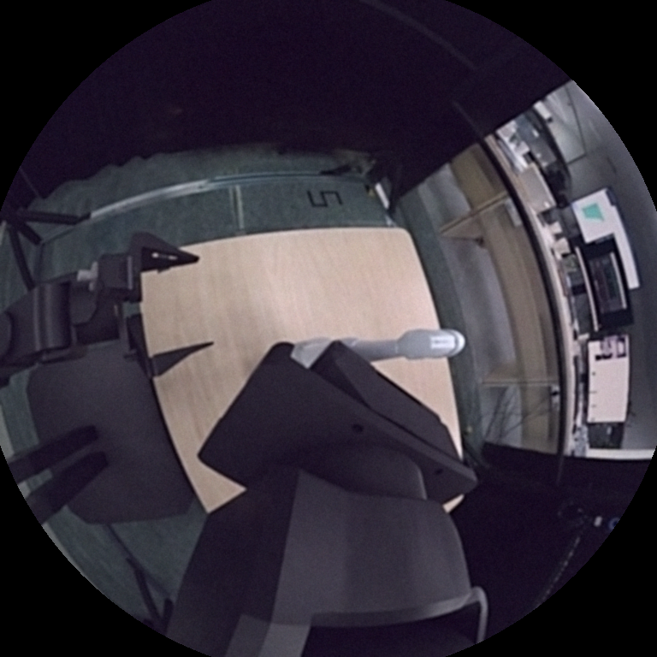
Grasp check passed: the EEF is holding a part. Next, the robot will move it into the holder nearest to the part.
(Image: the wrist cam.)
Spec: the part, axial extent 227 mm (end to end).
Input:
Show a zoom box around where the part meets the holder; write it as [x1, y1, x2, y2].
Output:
[260, 300, 360, 400]
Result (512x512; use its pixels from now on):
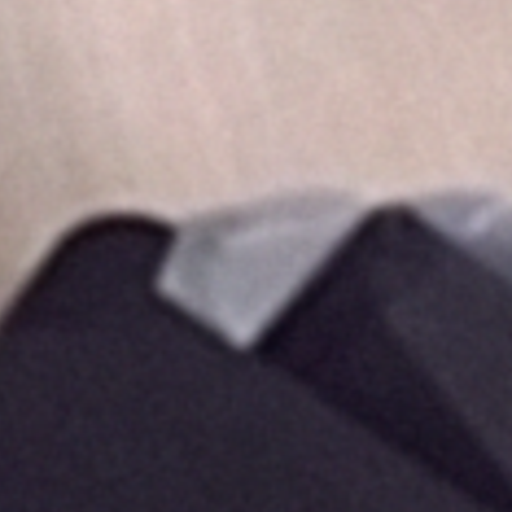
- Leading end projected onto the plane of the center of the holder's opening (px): [257, 286]
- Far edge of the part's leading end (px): [310, 280]
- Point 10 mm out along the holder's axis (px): [282, 284]
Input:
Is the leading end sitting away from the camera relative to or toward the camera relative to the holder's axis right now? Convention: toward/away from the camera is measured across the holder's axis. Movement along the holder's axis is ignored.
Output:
Toward
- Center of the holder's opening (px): [267, 285]
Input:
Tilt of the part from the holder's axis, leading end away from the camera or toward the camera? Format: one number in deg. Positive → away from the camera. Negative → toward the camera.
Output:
+6
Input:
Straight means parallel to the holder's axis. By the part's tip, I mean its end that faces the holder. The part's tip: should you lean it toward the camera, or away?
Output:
toward
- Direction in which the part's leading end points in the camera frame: [-0.29, 0.13, 0.95]
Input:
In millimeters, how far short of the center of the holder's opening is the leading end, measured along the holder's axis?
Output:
Hard to tell from this far: probably 0 to 25 mm. A closer look would settle it.
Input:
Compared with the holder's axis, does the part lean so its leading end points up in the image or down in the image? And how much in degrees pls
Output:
0°
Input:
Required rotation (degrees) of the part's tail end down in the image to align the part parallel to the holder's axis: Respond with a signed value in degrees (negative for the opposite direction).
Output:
0
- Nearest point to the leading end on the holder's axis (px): [271, 285]
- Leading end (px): [261, 286]
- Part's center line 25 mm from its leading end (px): [286, 284]
